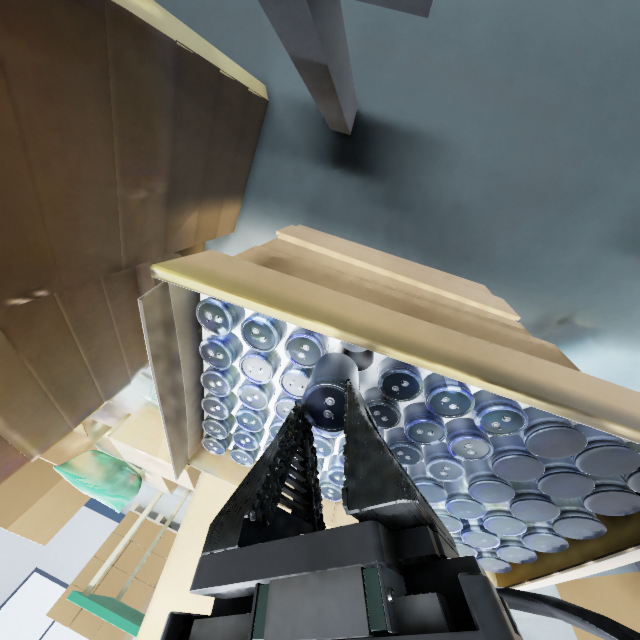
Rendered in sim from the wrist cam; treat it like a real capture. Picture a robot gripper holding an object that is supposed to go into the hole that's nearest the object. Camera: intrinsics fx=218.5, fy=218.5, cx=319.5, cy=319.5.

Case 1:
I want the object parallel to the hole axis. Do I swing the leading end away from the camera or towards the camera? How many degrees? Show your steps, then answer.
If it were straight, the object would be seen about 41° from end-on
It's seen about 29° from end-on
Its tail end leans 41 - 29 = 12° towards the camera, so its leading end points away from the camera
Answer: towards, 12°
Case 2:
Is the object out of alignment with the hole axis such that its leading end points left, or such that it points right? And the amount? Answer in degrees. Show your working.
Leading end at (336, 372)
50 mm back along its center line: (328, 408)
If it were straight, that would be at (325, 421)
The difference has a component of 1.7 px right
At about 1.51 px/mm, that's 1.7 / 1.51 = 1.1 mm
Its tail end leans asin(1.1 / 50) = 1° that way, so its leading end points left
Answer: left, 1°
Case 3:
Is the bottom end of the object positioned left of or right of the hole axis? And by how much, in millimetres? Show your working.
Leading end at (336, 372), hole at (353, 355)
Gap along the axis ≈ 27.4 mm
Pushed straight in, it lands at (340, 353)
Its miss has a component of 13.6 px left
Scale that way ≈ 1.03 px/mm
Offset = 13.6 / 1.03 = 13.2 mm
Answer: left, 13.2 mm
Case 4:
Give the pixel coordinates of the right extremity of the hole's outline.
(374, 360)
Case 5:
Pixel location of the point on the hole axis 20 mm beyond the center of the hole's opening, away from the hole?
(351, 369)
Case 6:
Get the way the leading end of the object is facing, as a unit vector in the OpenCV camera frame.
[0.17, -0.25, 0.95]
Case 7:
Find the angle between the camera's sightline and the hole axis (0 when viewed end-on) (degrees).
37°
